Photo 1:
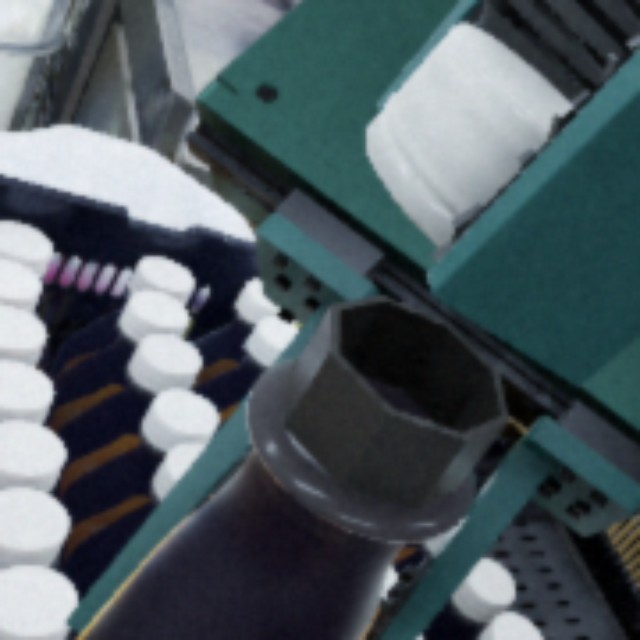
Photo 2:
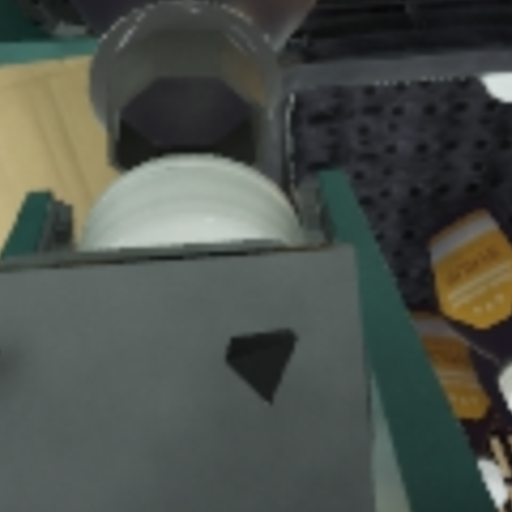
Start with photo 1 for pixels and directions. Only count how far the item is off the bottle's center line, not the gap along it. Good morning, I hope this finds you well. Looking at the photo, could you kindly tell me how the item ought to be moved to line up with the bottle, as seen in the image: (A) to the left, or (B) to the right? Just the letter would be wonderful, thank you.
B
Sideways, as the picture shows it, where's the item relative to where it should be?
Too far left
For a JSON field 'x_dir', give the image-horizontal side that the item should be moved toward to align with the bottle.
right
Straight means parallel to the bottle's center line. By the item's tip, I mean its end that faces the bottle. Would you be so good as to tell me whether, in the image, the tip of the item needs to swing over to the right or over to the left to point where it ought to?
It needs to swing 8.6° over to the right.
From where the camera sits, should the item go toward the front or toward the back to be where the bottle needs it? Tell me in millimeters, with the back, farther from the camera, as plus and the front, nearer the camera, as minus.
+2.2 mm
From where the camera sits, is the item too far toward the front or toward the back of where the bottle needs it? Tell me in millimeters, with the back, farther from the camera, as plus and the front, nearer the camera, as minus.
-2.2 mm
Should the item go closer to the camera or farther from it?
Farther
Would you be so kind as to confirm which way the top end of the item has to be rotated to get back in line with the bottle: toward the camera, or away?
Toward
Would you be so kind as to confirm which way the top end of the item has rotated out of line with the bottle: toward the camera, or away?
Away
